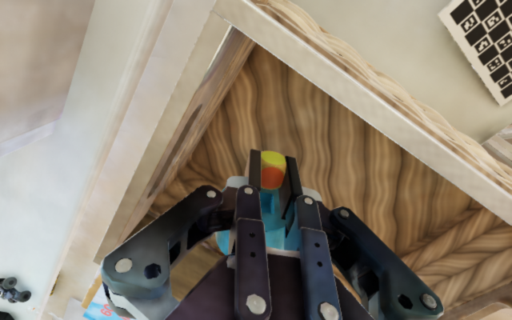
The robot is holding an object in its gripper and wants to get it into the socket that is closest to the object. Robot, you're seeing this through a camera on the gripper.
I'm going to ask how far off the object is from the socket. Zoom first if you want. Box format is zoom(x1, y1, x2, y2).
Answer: zoom(220, 140, 320, 240)
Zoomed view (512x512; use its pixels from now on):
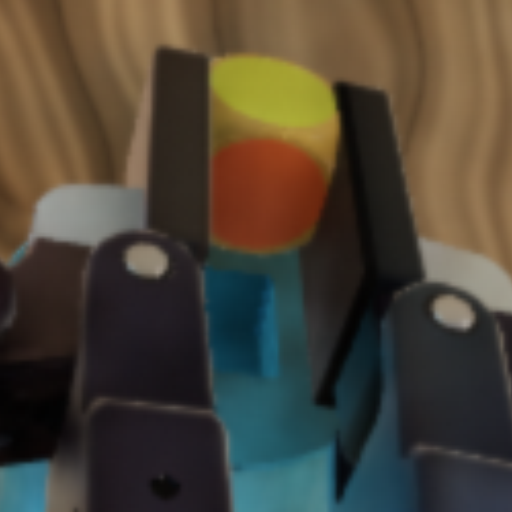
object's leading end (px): (239, 212)
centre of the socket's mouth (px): (199, 314)
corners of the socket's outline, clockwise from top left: (126, 256), (273, 276), (280, 378), (117, 358)
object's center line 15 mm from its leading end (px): (265, 118)
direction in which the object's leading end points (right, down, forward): [-0.21, 0.84, 0.50]
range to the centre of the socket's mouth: 19.3 cm
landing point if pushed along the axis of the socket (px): (216, 320)
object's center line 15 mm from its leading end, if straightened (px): (259, 117)
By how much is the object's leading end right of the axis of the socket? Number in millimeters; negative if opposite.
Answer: 2.5
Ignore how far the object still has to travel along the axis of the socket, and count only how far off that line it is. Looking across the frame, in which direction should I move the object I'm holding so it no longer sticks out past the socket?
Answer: To the left.
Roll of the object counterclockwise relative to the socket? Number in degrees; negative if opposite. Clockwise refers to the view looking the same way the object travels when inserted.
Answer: 1.2
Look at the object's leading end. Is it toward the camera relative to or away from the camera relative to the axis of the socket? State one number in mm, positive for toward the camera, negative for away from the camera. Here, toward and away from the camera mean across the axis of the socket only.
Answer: 0.4
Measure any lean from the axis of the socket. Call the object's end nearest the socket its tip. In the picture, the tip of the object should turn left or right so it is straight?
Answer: right
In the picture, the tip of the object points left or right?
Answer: left
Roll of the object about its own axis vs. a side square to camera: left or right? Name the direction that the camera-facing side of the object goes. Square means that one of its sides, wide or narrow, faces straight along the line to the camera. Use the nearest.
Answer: right
